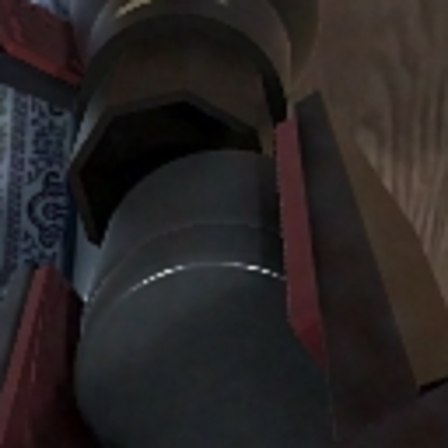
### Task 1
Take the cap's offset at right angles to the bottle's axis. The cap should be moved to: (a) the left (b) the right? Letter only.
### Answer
a

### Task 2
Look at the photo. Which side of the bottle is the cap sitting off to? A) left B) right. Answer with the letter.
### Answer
B

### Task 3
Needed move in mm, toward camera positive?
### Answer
7.5 mm

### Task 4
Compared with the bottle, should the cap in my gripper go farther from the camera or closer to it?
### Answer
It should go closer to the camera.

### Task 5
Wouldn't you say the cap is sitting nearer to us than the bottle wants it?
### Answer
No

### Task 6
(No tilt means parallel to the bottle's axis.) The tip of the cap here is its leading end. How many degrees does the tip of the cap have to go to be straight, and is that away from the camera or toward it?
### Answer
2°, toward the camera
